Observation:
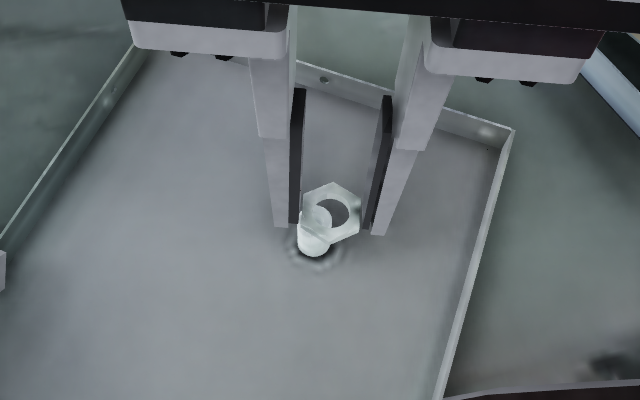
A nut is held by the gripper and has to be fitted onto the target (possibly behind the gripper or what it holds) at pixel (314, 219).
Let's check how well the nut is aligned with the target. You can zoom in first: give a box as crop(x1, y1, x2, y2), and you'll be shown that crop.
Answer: crop(280, 160, 380, 260)
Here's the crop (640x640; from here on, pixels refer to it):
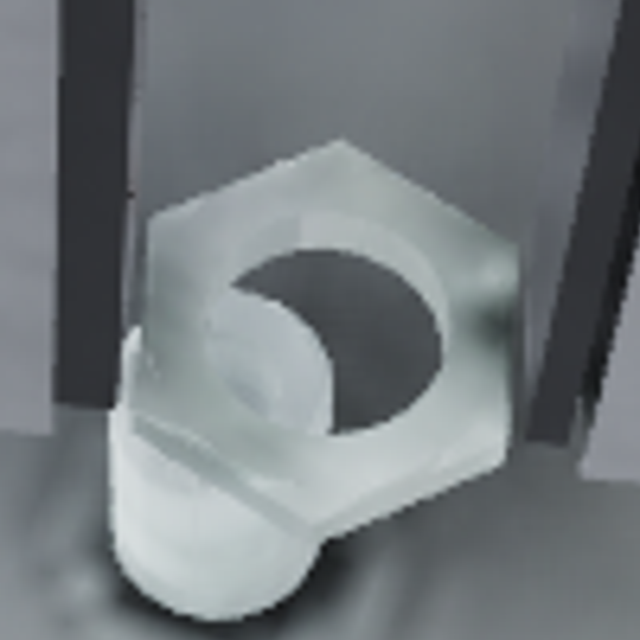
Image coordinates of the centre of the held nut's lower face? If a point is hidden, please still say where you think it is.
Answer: (323, 356)
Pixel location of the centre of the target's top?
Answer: (222, 382)
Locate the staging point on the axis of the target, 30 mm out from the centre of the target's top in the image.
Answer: (234, 77)
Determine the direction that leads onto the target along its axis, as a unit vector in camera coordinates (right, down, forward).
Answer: [-0.02, 0.46, 0.89]
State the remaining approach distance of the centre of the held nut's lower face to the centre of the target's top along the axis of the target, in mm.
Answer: 9.4 mm
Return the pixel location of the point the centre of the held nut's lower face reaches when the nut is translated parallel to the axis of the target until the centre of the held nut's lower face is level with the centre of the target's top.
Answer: (315, 440)
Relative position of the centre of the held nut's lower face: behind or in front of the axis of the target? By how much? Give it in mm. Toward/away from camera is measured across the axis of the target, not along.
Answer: 2.8 mm in front
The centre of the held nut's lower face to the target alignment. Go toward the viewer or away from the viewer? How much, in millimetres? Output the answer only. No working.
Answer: 2.8 mm away
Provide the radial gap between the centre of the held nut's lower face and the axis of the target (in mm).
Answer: 5.5
